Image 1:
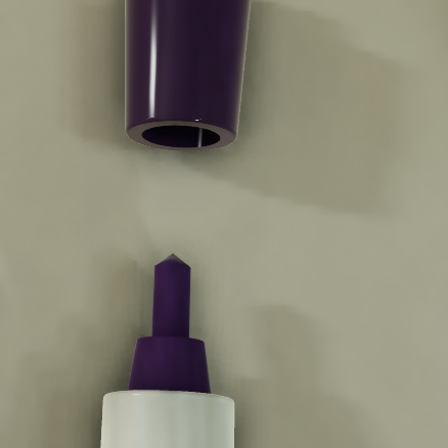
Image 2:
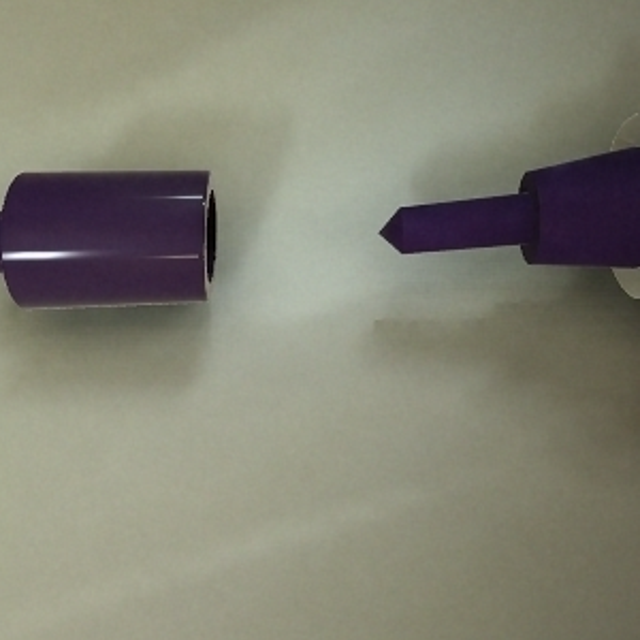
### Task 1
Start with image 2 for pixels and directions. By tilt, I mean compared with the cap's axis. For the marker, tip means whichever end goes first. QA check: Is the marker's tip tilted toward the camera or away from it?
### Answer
The tip is tilted 4° away from the camera.
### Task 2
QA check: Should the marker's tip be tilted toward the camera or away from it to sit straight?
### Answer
The tip should be tilted 4° toward the camera.
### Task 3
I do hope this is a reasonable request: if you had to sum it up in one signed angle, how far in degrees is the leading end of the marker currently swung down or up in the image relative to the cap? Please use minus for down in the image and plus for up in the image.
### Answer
-5°
